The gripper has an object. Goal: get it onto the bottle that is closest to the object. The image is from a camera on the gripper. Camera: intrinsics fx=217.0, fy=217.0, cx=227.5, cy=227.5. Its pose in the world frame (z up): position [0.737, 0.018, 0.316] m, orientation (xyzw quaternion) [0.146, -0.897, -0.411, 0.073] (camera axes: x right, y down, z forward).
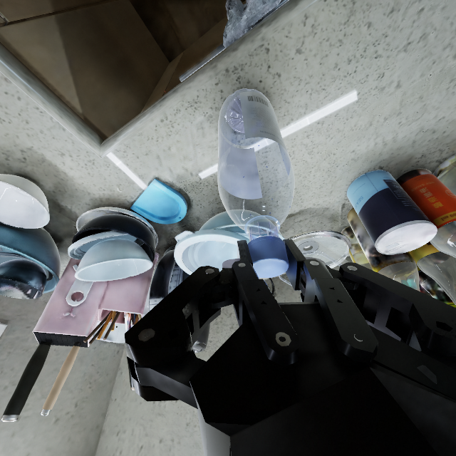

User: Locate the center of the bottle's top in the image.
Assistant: (264, 244)

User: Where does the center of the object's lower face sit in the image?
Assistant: (265, 247)

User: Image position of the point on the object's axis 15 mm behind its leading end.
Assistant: (267, 264)

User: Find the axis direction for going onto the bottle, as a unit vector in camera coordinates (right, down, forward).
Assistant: [-0.01, -0.76, 0.65]

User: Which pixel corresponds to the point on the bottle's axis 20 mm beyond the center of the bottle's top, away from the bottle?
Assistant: (267, 265)

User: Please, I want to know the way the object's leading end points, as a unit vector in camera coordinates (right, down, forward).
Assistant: [-0.02, -0.77, 0.64]

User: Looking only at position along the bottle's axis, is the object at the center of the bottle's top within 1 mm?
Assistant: No

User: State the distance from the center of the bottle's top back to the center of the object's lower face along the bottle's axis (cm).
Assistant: 0.72 cm

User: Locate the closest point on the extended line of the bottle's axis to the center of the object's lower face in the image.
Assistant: (265, 251)

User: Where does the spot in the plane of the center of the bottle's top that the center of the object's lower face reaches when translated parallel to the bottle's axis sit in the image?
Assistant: (264, 240)

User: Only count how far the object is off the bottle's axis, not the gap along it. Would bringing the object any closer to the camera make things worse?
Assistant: Yes

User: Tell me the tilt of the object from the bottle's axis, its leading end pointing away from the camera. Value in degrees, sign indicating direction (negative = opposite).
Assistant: -1

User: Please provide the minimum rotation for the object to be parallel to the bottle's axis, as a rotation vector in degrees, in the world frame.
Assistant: [1, 1, 0]

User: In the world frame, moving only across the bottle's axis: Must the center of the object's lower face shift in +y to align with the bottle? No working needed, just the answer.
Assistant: Yes

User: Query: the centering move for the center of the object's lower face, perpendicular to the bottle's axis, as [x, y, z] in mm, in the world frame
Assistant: [-2.9, 4.8, 0.0]

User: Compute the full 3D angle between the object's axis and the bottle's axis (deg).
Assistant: 1°
